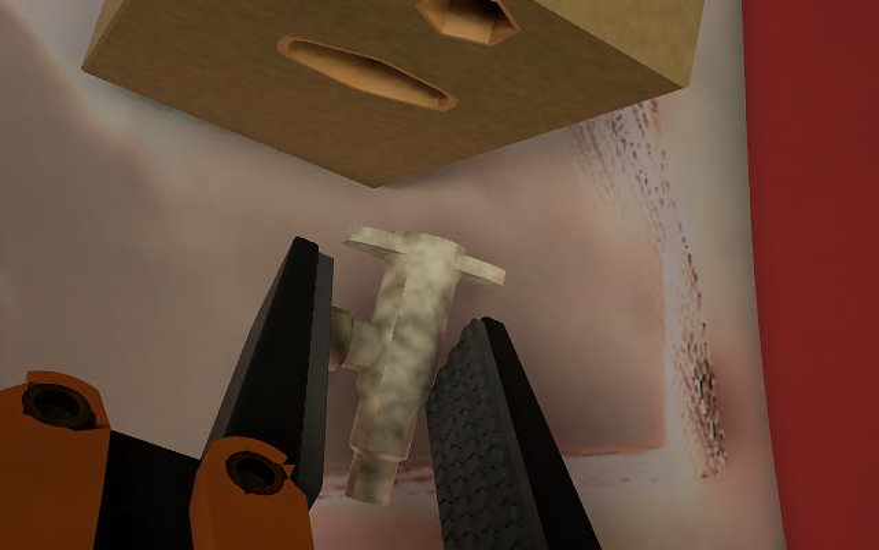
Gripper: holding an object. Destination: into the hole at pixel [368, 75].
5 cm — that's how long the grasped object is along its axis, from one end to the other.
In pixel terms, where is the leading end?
[428, 242]

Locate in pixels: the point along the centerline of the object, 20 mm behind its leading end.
[404, 343]

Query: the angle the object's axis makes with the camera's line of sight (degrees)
78.2

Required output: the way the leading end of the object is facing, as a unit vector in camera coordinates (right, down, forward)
[0.23, -0.96, 0.17]

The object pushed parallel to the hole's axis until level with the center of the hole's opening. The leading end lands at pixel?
[463, 98]

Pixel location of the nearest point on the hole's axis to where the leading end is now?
[330, 219]

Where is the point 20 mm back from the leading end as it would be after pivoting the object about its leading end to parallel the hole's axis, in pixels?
[404, 343]

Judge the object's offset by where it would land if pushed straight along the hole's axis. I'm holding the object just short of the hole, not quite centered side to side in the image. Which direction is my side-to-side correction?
Leftward.

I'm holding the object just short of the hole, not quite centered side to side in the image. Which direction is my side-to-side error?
Rightward.

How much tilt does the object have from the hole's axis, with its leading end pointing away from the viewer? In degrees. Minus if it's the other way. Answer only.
-2.0
